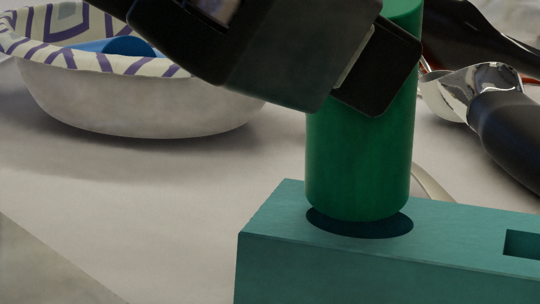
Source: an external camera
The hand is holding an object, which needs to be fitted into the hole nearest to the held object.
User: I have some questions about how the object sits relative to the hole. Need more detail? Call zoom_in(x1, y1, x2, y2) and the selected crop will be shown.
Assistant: zoom_in(210, 50, 450, 290)
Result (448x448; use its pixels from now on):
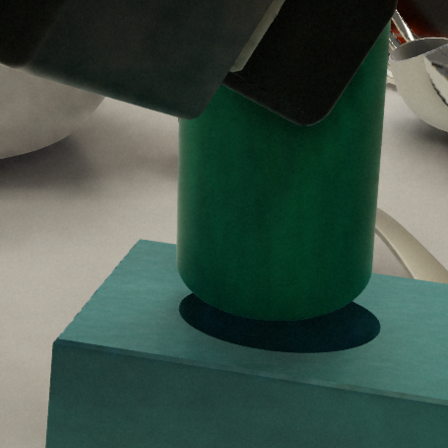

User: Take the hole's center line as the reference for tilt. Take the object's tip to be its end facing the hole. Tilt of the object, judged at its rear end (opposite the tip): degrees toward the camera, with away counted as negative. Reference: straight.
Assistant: 16°

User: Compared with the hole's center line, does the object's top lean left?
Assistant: yes

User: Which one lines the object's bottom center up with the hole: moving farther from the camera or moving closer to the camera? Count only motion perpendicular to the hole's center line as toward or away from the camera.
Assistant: closer

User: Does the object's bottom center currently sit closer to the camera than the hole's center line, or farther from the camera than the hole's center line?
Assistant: farther
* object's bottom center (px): (273, 265)
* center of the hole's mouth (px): (279, 316)
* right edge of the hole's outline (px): (380, 327)
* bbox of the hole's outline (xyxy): [179, 283, 380, 352]
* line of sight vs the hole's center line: 71°
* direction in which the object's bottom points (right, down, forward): [0.00, 0.84, 0.54]
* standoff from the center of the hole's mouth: 6.8 mm
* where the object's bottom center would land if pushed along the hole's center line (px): (269, 309)
